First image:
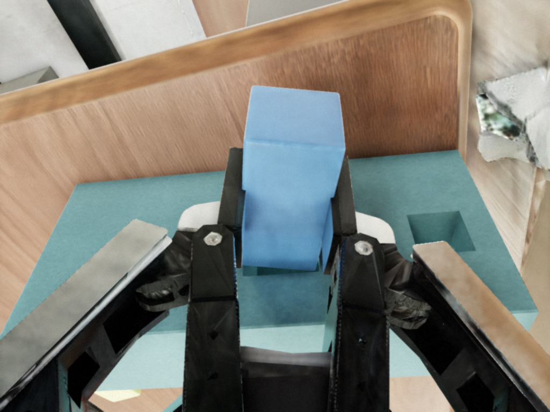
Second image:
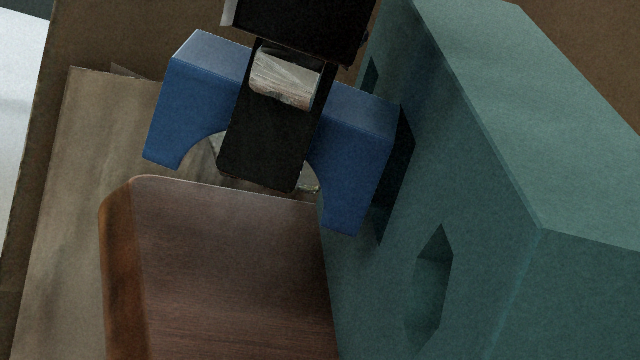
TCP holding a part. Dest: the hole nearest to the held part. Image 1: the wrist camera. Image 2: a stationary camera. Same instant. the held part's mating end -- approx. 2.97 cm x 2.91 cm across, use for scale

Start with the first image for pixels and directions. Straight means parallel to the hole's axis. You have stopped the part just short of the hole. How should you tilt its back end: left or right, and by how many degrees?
Left, 11°
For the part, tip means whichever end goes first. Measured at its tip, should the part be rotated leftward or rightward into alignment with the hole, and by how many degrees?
Rightward, 11°
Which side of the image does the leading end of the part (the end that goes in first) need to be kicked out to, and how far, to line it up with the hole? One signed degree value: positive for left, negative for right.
-11°
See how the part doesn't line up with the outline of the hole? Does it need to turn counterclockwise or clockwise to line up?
counterclockwise
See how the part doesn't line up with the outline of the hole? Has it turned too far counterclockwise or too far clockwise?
clockwise
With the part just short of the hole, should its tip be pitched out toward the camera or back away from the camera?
Out toward the camera
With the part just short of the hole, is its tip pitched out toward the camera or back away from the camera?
Back away from the camera
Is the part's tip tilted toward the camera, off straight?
No.
